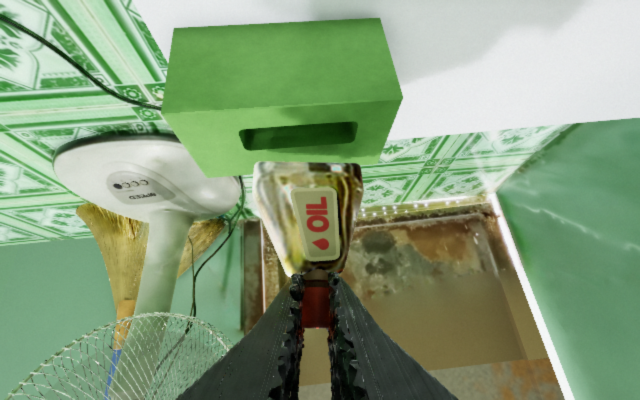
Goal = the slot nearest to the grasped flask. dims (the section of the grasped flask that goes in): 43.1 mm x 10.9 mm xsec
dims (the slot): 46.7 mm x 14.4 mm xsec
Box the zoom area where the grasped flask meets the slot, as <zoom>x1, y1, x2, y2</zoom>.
<zoom>70, 30, 420, 380</zoom>
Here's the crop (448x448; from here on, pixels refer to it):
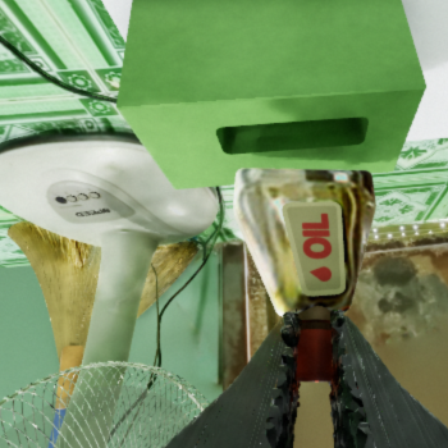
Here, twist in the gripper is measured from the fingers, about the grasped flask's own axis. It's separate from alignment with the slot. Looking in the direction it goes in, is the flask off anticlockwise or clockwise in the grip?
clockwise
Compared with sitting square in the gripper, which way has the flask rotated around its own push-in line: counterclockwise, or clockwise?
It has rotated clockwise, by 8.9 degrees.
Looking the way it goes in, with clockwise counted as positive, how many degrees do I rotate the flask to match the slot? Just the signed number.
-9.1
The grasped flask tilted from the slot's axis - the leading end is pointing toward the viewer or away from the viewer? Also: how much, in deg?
away, 0.6°
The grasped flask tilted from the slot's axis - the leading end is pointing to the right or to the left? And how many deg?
right, 0.8°
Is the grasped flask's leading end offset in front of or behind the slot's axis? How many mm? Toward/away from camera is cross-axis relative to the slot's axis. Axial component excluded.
behind, 6 mm
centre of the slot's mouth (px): (293, 136)
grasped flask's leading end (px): (304, 175)
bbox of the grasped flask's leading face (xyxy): [236, 165, 372, 184]
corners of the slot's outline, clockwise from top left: (213, 127), (370, 116), (363, 144), (224, 155)
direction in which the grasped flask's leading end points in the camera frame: [-0.09, -0.91, 0.41]
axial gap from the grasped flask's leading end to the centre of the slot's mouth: 11 mm
